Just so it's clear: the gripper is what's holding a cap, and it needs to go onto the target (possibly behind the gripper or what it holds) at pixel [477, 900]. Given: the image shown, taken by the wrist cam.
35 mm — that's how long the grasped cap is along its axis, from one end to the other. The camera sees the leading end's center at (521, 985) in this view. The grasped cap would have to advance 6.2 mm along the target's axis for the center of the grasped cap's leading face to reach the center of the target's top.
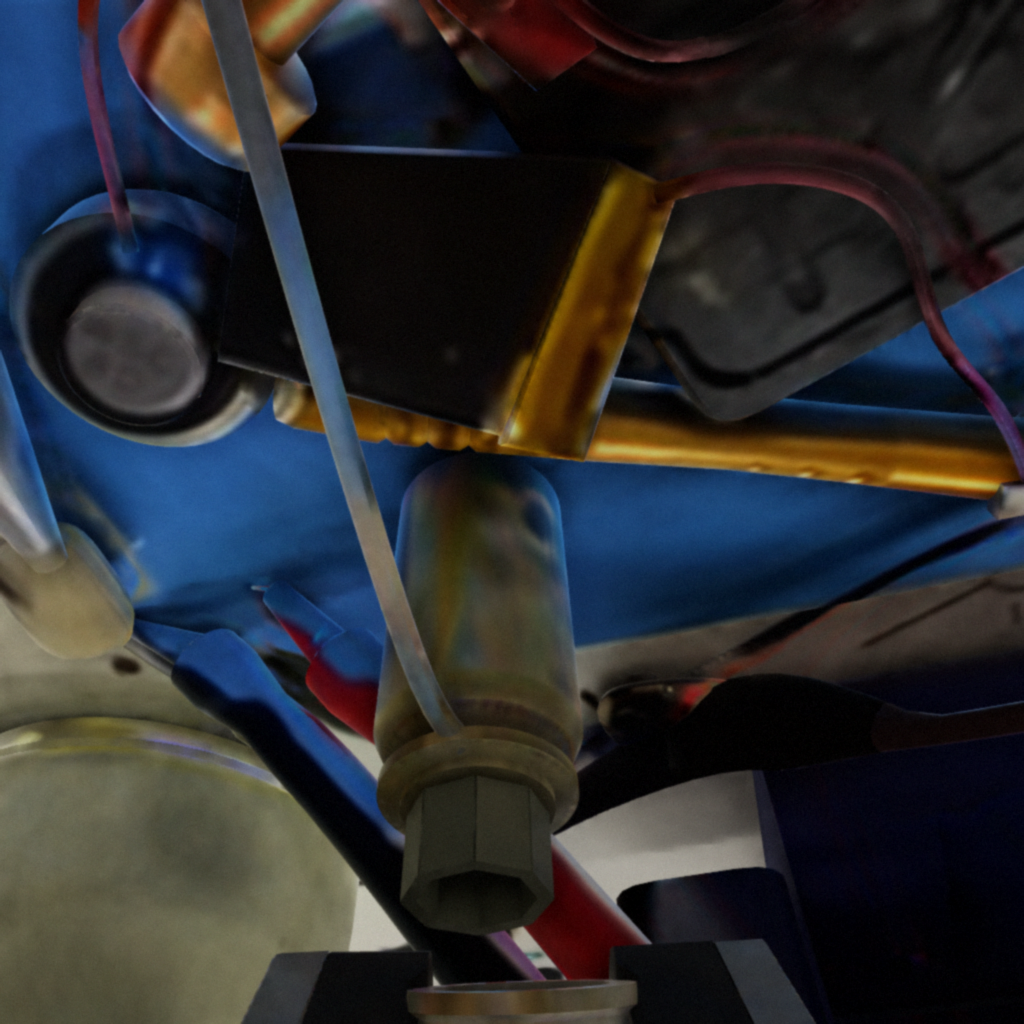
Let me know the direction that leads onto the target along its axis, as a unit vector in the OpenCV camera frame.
[-0.02, -0.63, 0.77]

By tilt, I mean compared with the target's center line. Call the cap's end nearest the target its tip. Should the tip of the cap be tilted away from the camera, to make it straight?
Yes

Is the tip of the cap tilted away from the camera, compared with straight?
No

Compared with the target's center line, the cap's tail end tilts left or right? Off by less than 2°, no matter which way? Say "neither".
neither

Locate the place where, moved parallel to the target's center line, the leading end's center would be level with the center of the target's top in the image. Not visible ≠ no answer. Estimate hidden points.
(519, 913)

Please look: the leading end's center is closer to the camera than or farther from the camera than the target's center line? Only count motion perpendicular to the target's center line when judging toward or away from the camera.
Farther

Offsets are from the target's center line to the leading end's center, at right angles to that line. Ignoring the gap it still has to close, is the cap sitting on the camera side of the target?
No

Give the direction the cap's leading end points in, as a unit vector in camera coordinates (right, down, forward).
[-0.03, -0.89, 0.45]
